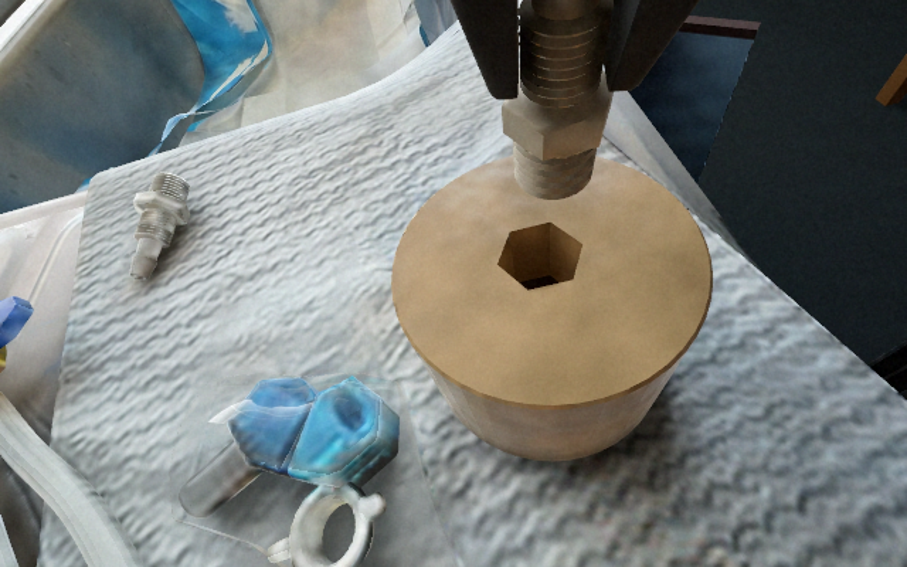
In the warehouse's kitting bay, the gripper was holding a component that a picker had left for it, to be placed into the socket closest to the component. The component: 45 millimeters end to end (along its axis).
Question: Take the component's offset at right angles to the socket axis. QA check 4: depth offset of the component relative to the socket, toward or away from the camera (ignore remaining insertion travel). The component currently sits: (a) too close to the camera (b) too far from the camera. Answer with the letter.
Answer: b
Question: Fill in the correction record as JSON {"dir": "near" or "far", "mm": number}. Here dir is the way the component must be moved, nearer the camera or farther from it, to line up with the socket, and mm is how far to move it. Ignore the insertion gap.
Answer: {"dir": "near", "mm": 5}
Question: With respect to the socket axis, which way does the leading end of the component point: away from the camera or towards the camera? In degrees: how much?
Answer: Away, 6°
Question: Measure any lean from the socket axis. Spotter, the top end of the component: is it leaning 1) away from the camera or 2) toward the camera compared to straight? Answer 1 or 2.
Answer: 2
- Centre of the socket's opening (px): (539, 254)
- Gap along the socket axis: 17 mm
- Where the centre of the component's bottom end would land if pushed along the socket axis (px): (551, 233)
